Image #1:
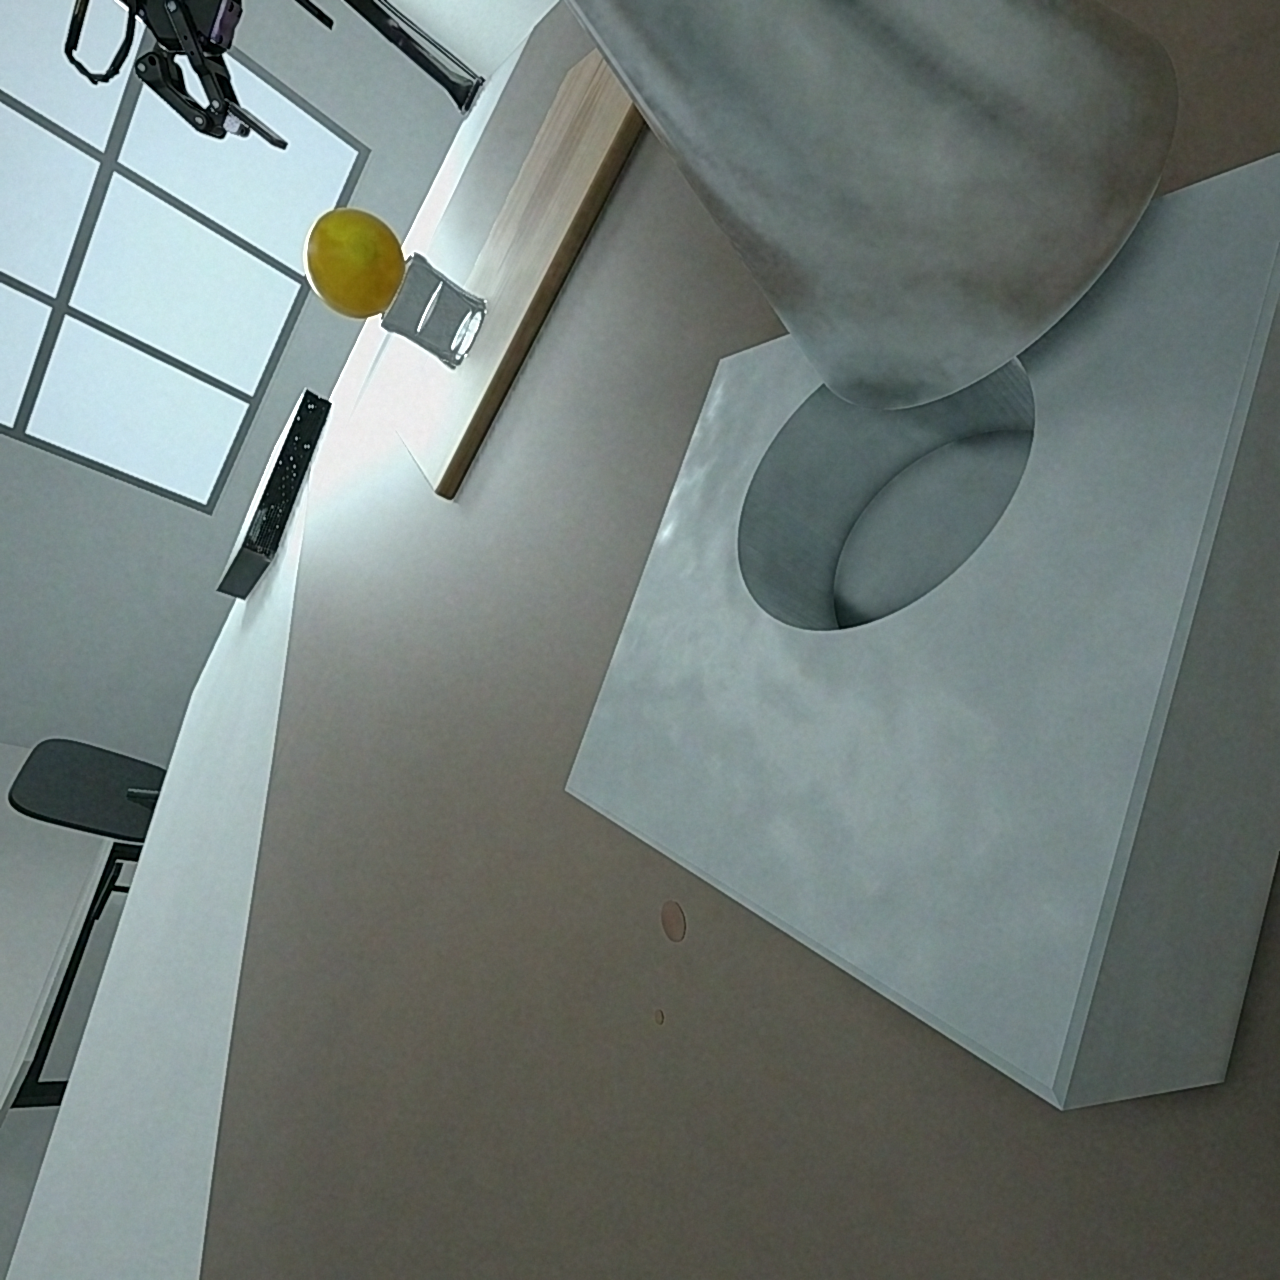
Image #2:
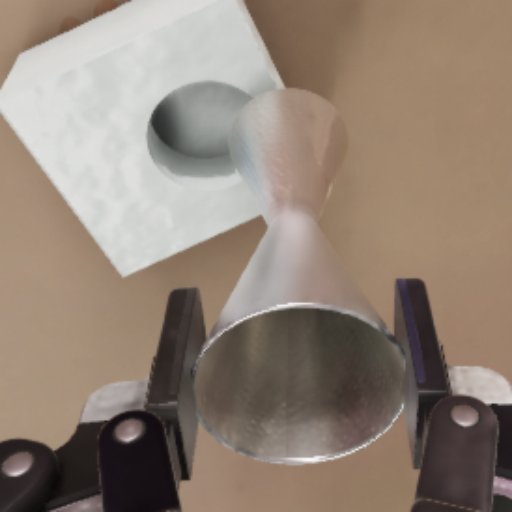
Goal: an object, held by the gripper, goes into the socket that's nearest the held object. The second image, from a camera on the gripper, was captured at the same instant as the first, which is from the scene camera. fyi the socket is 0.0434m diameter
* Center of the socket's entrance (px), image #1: (858, 479)
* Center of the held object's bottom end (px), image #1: (956, 235)
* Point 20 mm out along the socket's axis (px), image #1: (761, 398)
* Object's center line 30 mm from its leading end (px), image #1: (776, 52)
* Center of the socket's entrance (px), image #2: (208, 138)
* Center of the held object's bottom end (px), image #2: (288, 143)
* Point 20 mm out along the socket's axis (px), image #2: (211, 164)
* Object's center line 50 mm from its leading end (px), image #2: (292, 221)
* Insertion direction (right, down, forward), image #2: [-0.17, -0.49, 0.85]
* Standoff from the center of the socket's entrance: 9.2 mm
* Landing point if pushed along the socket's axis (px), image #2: (285, 132)
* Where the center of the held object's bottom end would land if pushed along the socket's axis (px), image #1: (991, 285)
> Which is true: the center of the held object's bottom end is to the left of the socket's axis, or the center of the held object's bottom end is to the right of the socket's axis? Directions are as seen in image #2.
Right
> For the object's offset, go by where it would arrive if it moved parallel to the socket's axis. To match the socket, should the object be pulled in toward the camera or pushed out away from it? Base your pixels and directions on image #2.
Pulled in
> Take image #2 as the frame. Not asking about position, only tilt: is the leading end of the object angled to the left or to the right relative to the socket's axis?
Right
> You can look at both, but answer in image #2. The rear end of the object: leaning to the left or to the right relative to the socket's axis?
Left
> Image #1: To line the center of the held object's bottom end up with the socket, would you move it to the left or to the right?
Left
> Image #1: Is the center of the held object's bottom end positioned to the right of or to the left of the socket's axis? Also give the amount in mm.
Right, 25.7 mm
